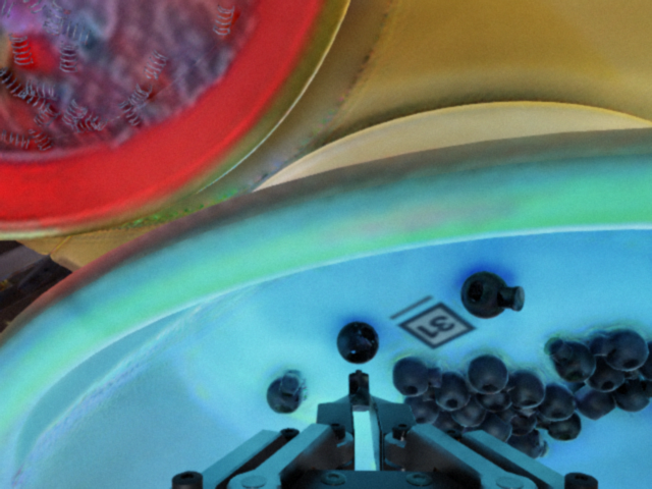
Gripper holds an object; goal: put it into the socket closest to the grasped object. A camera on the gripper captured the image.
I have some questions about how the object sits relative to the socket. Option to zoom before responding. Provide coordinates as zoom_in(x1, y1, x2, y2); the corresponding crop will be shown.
zoom_in(300, 310, 410, 420)
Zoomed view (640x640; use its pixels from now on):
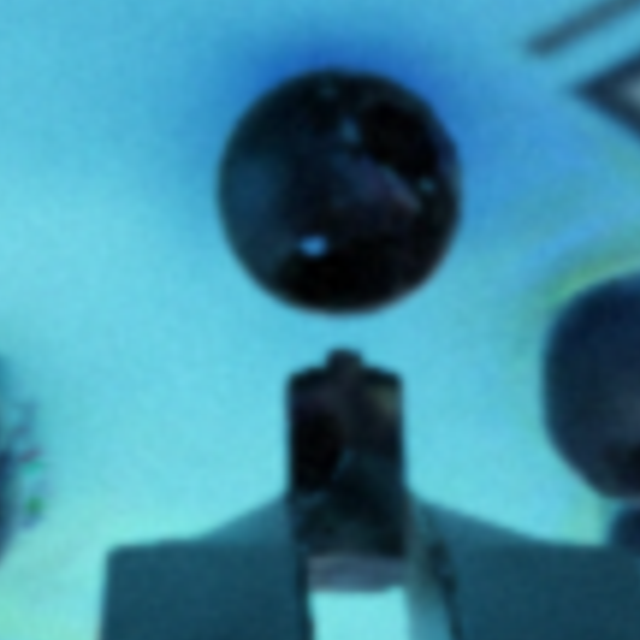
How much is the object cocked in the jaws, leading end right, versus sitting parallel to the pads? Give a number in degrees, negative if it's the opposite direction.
0
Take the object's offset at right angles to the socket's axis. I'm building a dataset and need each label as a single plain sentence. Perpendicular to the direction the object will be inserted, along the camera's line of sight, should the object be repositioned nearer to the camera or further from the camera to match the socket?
It should be repositioned further from the camera.
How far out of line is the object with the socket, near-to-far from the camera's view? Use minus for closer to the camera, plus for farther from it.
-1.6 mm
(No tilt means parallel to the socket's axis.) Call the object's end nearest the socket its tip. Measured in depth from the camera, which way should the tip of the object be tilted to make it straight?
Away from the camera
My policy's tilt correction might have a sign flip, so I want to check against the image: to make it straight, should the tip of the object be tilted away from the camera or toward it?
The tip should be tilted away from the camera.
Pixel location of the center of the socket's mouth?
[340, 273]
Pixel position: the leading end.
[343, 354]
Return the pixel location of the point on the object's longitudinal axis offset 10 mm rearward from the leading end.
[347, 496]
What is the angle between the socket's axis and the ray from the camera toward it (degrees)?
57
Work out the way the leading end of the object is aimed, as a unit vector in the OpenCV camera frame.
[0.00, -0.84, 0.54]
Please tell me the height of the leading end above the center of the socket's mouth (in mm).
7.7
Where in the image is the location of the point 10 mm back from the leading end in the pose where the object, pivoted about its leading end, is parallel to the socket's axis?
[345, 483]
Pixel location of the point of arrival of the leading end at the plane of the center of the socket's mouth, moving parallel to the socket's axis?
[341, 260]
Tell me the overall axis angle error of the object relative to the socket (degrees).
12
